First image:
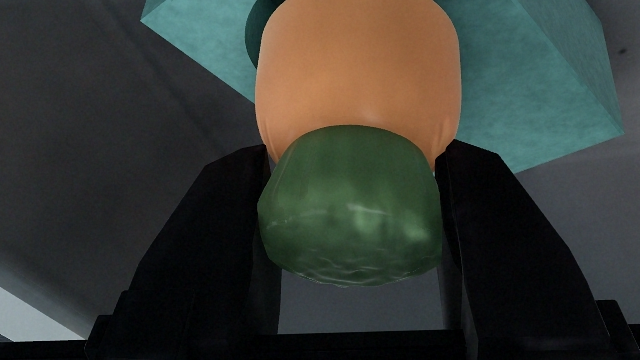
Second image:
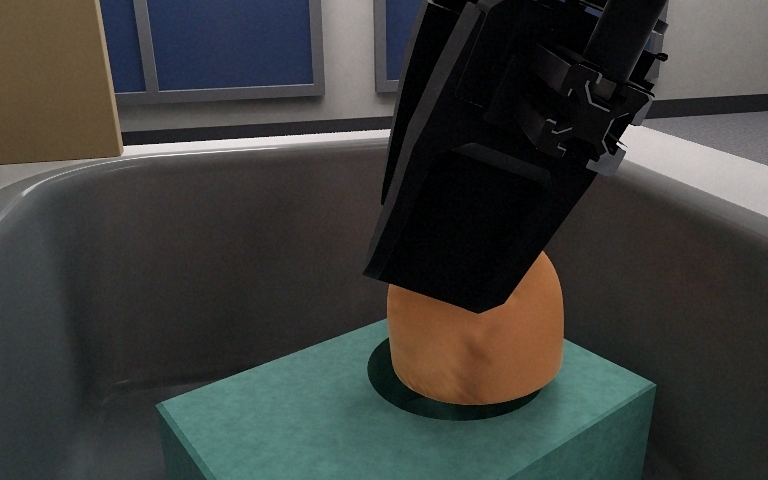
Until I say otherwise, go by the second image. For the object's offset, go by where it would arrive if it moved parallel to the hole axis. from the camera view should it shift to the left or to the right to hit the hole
to the left

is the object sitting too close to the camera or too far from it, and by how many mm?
too close to the camera, 2.7 mm

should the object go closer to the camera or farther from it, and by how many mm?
farther from the camera, 2.7 mm

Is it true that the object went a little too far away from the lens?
No

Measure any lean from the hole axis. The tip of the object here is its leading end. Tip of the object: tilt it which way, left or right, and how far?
4° to the left

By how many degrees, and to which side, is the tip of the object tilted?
4° to the right
